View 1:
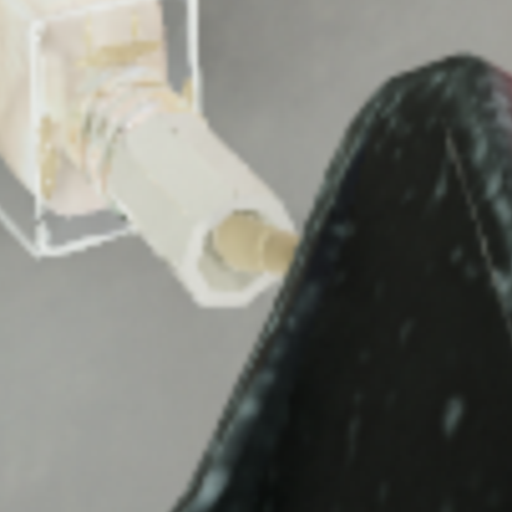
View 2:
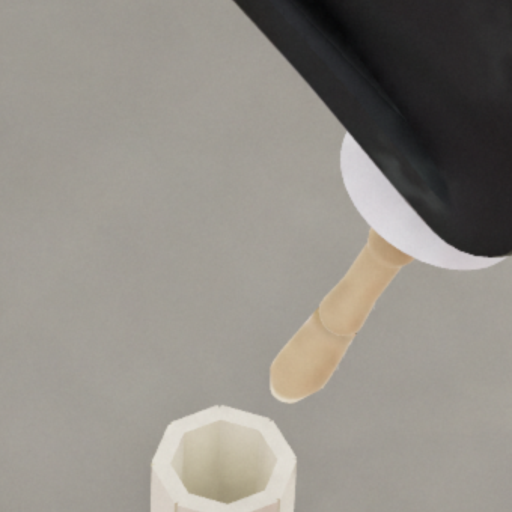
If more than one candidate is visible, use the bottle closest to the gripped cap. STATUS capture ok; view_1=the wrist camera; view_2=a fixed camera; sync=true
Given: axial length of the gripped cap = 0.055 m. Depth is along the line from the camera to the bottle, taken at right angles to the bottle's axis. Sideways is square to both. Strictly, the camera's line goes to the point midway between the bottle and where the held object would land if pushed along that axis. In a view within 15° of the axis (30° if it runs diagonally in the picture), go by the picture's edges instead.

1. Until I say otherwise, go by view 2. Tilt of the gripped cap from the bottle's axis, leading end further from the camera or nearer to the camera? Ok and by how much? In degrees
1° further
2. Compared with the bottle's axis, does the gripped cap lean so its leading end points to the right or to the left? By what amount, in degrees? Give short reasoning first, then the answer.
Leading end at [284, 393]
20 mm back along its center line: [392, 243]
If it were straight, that would be at [294, 222]
The difference has a component of 99.5 px to the right
At about 13.54 px/mm, that's 99.5 / 13.54 = 7.3 mm
Its tail end leans asin(7.3 / 20) = 21° that way, so its leading end points to the left
Answer: 21° left
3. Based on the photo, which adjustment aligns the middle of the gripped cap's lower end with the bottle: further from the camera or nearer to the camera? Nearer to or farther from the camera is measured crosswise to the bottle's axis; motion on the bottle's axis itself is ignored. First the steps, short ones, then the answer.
View 2: leading end at [284, 393], bottle at [223, 461]
View 1: leading end at [222, 237], bottle at [239, 251]
Let g be the gap along the axis, d the offset away from view 2's camera, and s the offset to the right in view 2
s ≈ 4.4 mm
In view 2 it looks 5.5 mm out along the axis: 0.62 g + 0.79 d - 0.01 s = 5.5
In view 1 it looks -1.8 mm out along the axis: 0.65 g - 0.47 d - 0.59 s = -1.8
Solving: g = 4.0 mm, d = 3.9 mm
Answer: nearer
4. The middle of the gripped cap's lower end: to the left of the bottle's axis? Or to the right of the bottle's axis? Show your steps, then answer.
Leading end at [284, 393], bottle at [223, 461]
Gap along the axis ≈ 4.1 mm
Pushed straight in, it lands at [282, 425]
Its miss has a component of 57.3 px to the right
Scale that way ≈ 12.88 px/mm
Offset = 57.3 / 12.88 = 4.4 mm
Answer: right
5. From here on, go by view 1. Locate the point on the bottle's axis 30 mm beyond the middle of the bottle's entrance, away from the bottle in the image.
[422, 448]
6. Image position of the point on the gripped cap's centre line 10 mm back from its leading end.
[278, 251]
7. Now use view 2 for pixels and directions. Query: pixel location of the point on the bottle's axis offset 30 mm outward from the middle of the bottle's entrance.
[234, 205]
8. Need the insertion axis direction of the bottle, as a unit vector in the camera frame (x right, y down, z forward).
[0.00, 0.63, 0.77]
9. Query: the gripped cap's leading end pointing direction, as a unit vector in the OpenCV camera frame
[-0.37, 0.56, 0.74]
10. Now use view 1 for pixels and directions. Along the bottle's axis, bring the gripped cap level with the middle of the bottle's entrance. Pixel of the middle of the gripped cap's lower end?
[201, 214]
